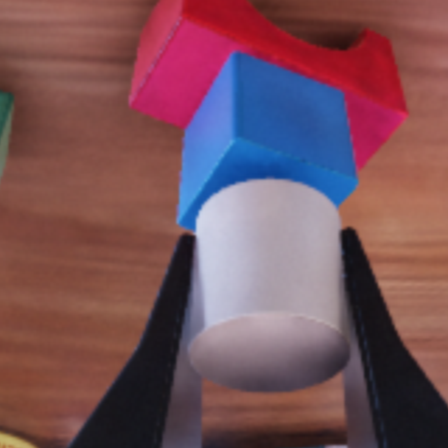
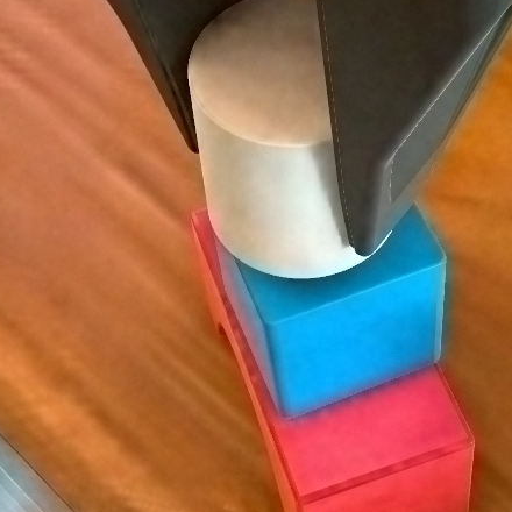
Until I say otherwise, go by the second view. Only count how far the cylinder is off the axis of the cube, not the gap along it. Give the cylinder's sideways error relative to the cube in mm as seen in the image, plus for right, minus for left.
-2.4 mm
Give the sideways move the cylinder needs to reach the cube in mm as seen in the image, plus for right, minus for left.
+2.4 mm
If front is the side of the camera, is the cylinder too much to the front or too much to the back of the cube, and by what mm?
Too much to the front, 2.1 mm.
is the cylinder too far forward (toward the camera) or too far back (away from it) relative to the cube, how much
too far forward, 2.1 mm
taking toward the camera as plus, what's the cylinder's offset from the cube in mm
+2.1 mm
